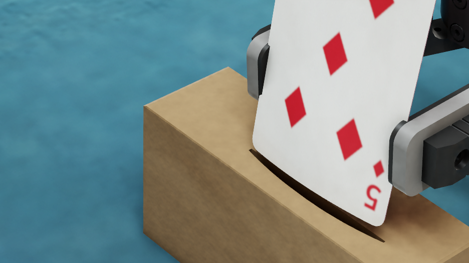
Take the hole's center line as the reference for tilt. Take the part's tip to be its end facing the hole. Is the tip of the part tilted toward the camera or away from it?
toward
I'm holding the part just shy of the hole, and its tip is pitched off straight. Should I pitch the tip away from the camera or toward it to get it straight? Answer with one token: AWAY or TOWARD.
AWAY
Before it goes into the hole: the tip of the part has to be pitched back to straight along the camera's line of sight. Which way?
Away from the lens
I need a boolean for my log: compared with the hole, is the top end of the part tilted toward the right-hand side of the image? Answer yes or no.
yes
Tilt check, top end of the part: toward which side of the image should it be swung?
Left
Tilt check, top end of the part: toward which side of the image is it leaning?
Right
